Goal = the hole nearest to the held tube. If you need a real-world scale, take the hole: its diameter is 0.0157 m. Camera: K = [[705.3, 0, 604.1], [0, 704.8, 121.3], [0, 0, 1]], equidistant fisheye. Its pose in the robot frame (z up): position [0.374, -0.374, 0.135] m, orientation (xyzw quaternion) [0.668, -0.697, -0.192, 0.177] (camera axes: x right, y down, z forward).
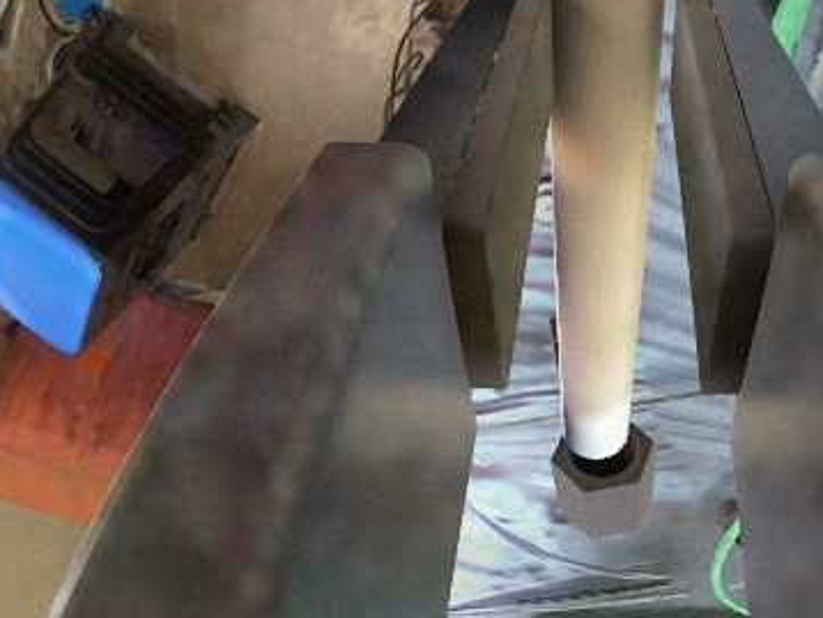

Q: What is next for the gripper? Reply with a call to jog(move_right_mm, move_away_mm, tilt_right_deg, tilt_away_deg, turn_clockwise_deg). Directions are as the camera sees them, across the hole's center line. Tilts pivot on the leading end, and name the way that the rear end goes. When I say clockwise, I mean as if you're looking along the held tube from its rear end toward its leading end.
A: jog(1.2, 2.1, -3, 6, 0)
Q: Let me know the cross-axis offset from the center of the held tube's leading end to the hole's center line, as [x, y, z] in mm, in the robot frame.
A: [0.0, -1.0, -2.2]
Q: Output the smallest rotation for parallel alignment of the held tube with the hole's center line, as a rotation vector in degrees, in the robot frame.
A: [0, 6, 4]
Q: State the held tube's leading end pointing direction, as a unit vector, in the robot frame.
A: [-0.99, 0.07, -0.10]
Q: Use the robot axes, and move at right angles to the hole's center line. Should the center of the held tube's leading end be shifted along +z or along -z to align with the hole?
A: -z
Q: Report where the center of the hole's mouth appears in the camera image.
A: [602, 450]
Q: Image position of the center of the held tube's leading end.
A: [595, 432]
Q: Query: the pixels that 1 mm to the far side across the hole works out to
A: 3.3
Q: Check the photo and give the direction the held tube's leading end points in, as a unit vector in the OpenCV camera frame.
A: [-0.02, 0.81, 0.59]
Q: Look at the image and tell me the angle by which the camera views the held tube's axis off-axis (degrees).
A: 29°
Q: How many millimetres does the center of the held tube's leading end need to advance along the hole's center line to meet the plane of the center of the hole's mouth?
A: 11 mm
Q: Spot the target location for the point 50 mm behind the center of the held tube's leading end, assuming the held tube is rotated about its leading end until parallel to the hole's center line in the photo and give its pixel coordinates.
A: [580, 276]
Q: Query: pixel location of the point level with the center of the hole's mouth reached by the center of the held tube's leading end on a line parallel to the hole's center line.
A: [598, 458]
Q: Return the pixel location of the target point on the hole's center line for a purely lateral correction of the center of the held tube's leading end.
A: [600, 424]
